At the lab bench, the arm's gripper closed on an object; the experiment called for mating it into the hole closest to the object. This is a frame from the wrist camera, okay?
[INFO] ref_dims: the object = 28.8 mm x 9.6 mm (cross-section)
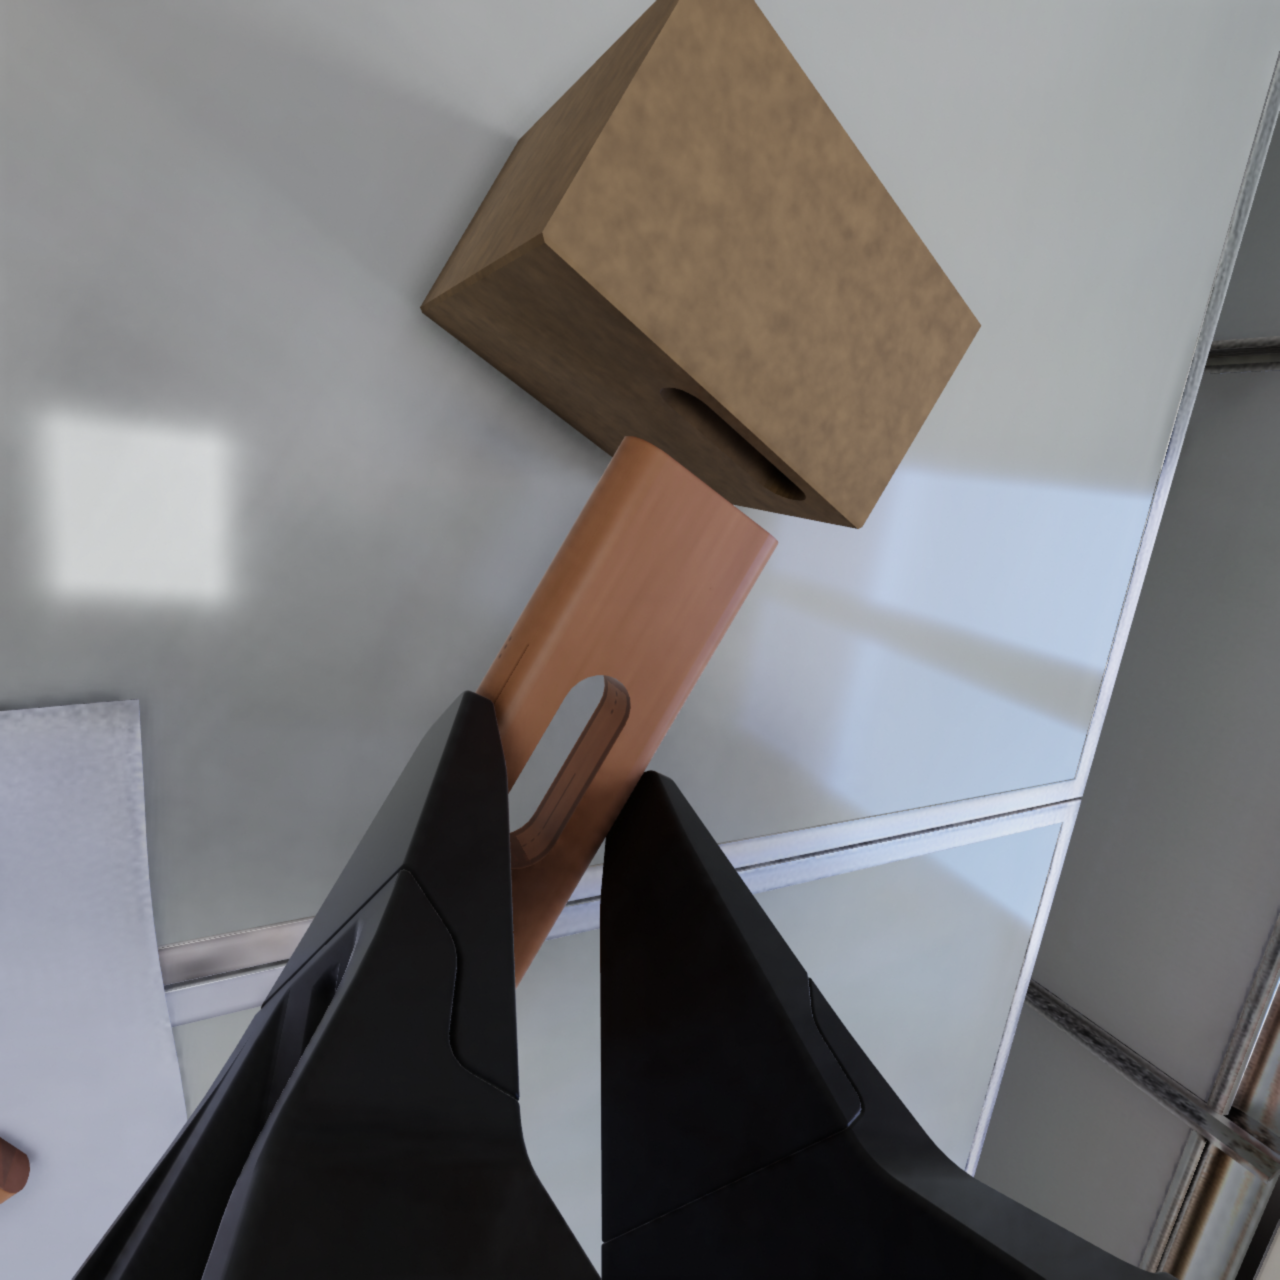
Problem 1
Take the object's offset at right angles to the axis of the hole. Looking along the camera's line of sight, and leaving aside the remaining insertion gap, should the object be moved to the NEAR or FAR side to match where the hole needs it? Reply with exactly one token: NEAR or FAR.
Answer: FAR
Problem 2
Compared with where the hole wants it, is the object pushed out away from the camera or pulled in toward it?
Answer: Pulled in
